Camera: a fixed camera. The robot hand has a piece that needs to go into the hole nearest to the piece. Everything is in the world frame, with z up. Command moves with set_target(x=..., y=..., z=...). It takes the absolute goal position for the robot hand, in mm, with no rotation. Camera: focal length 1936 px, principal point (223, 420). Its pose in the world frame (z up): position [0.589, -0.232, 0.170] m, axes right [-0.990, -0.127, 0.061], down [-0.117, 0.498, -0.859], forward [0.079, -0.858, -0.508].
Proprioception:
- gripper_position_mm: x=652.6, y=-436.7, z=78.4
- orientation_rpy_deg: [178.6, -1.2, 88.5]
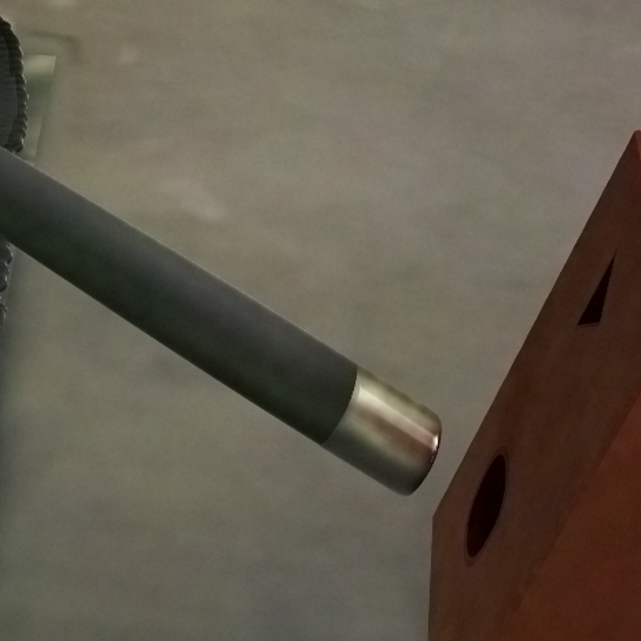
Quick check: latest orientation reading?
[178.6, -1.2, 88.5]
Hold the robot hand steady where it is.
set_target(x=652.6, y=-436.7, z=78.4)
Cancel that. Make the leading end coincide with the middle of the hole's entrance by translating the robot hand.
set_target(x=644.2, y=-438.5, z=71.3)
